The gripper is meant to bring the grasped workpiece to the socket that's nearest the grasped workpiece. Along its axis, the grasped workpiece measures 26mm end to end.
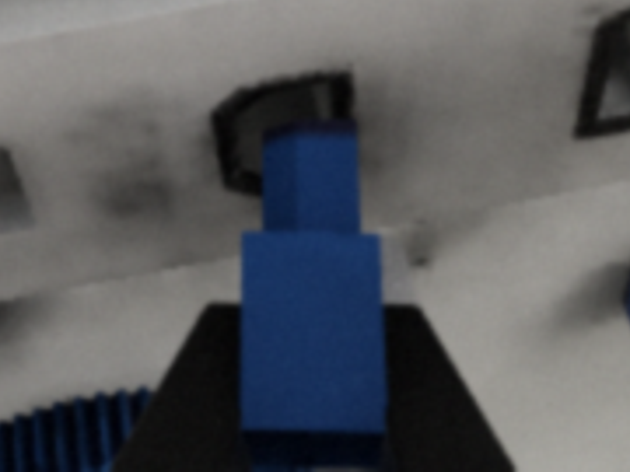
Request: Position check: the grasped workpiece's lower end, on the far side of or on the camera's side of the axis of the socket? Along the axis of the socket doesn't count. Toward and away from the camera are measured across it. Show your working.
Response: Leading end at (309, 151), socket at (287, 138)
Gap along the axis ≈ 3.1 mm
Pushed straight in, it lands at (303, 124)
Its miss has a component of 10.2 px towards the camera
Scale that way ≈ 5.05 px/mm
Offset = 10.2 / 5.05 = 2.0 mm
Final answer: camera's side
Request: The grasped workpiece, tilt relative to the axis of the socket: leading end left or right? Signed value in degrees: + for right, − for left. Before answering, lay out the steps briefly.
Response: Leading end at (309, 151)
20 mm back along its center line: (313, 371)
If it were straight, that would be at (360, 356)
The difference has a component of 49.8 px left
At about 11.38 px/mm, that's 49.8 / 11.38 = 4.4 mm
Its tail end leans asin(4.4 / 20) = 13° that way, so its leading end points right
Final answer: 13
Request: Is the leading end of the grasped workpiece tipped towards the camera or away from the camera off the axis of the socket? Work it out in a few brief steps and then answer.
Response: If it were straight, the grasped workpiece would be seen about 62° from end-on
It's seen about 71° from end-on
Its tail end leans 71 - 62 = 9° away from the camera, so its leading end points towards the camera
Final answer: towards
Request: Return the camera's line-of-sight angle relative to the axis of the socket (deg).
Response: 61 degrees
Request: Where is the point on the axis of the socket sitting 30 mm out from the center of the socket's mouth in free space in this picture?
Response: (362, 451)
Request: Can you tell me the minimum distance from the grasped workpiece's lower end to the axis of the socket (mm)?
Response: 2.7 mm
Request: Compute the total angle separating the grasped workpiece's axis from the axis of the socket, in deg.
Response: 15 degrees
